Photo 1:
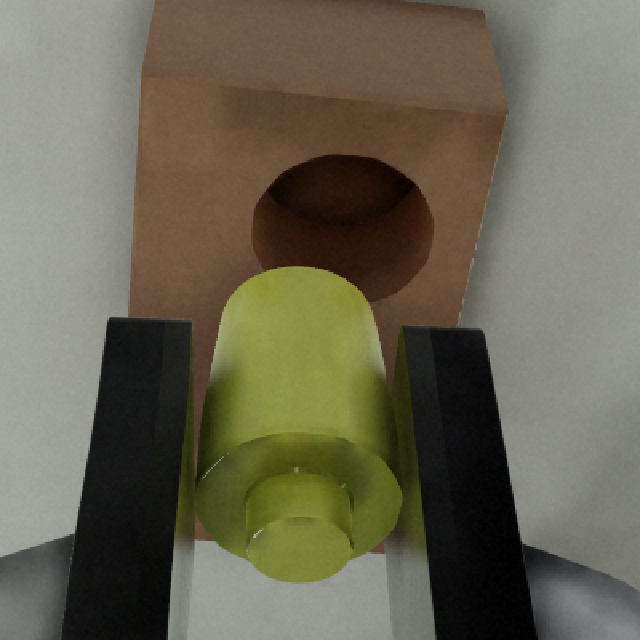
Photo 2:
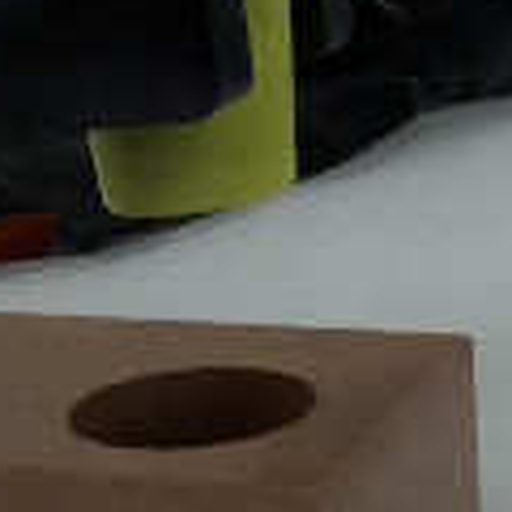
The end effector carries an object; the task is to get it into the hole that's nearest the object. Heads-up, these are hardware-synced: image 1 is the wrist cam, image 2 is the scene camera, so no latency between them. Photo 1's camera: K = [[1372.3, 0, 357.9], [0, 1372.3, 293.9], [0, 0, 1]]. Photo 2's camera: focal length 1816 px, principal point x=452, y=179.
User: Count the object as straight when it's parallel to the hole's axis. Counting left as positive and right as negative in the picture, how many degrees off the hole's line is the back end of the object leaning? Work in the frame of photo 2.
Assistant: 3°
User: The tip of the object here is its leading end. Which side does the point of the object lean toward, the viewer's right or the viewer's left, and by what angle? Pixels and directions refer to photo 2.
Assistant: The viewer's right, 3°
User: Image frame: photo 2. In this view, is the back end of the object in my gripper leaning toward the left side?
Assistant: Yes
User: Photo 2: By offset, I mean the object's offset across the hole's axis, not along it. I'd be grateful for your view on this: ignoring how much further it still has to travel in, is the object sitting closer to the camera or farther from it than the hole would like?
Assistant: farther
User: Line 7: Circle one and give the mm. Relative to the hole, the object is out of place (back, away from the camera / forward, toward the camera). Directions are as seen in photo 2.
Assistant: Back, away from the camera, 5 mm
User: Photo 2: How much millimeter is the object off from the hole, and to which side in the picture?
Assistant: 2 mm to the right
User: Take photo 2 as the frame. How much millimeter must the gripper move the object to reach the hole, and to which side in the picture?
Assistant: 2 mm to the left
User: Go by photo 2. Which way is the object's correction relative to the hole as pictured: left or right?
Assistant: Left
